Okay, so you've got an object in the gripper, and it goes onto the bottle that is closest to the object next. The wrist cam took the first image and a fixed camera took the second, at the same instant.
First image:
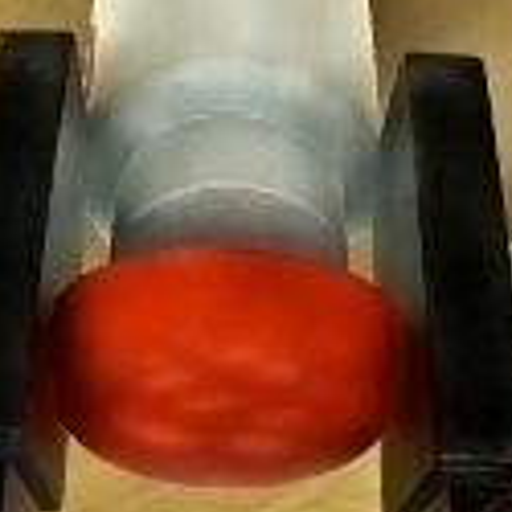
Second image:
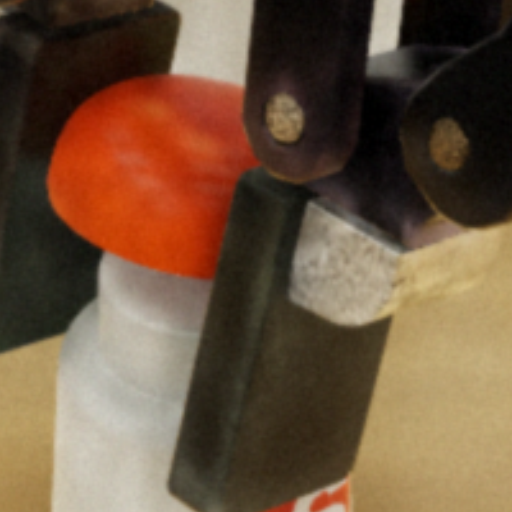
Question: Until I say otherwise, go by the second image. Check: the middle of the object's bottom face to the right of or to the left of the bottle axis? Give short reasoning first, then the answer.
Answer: Leading end at [189, 212], bottle at [204, 266]
Gap along the axis ≈ 8.3 mm
Pushed straight on, it lands at [189, 277]
Its miss has a component of 15.1 px to the left
Scale that way ≈ 9.64 px/mm
Offset = 15.1 / 9.64 = 1.6 mm
Answer: Left

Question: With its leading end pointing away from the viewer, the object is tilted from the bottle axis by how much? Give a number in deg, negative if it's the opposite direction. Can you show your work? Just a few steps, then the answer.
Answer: If it were straight, the object would be seen about 54° from end-on
It's seen about 64° from end-on
Its tail end leans 64 - 54 = 10° away from the viewer, so its leading end points toward the viewer
Answer: -10

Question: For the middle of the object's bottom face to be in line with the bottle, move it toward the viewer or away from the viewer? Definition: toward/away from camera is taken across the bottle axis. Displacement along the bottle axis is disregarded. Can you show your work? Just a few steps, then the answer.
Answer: The second image: leading end at [189, 212], bottle at [204, 266]
The first image: leading end at [225, 331], bottle at [228, 276]
Let g be the gap along the axis, d the offset away from the second image's camera, and s the offset to the right in the second image
s ≈ -1.6 mm
In the second image it looks 5.5 mm out along the axis: 0.8 g + 0.6 d = 5.5
In the first image it looks -0.1 mm across the axis (right is positive): 0.69 d - 0.73 s = -0.1
Solving: g = 8.3 mm, d = -1.8 mm
Answer: Away
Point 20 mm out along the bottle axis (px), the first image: [226, 466]
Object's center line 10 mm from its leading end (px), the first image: [222, 445]
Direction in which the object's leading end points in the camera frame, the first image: [0.02, -0.87, 0.49]
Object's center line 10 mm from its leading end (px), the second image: [207, 125]
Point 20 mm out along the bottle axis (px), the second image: [206, 107]
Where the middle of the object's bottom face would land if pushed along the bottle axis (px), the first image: [226, 258]
